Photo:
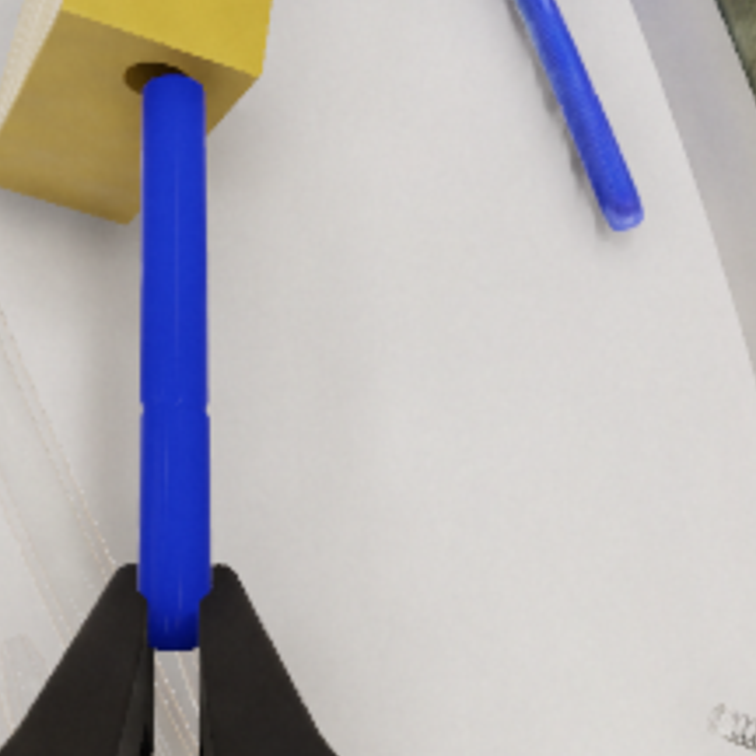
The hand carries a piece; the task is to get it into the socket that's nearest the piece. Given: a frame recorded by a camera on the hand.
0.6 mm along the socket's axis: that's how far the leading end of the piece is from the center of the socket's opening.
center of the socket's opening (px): [158, 81]
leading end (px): [173, 89]
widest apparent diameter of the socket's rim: 71 px
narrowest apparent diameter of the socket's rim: 37 px
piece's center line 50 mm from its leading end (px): [174, 583]
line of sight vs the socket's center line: 58°
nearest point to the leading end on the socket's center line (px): [157, 86]
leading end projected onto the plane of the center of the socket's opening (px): [174, 84]

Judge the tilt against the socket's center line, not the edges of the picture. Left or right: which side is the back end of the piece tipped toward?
Right

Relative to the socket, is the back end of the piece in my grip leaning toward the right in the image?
Yes

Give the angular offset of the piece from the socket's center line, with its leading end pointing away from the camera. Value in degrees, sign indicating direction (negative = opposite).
-2

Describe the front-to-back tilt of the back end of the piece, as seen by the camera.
Leaning away from the camera
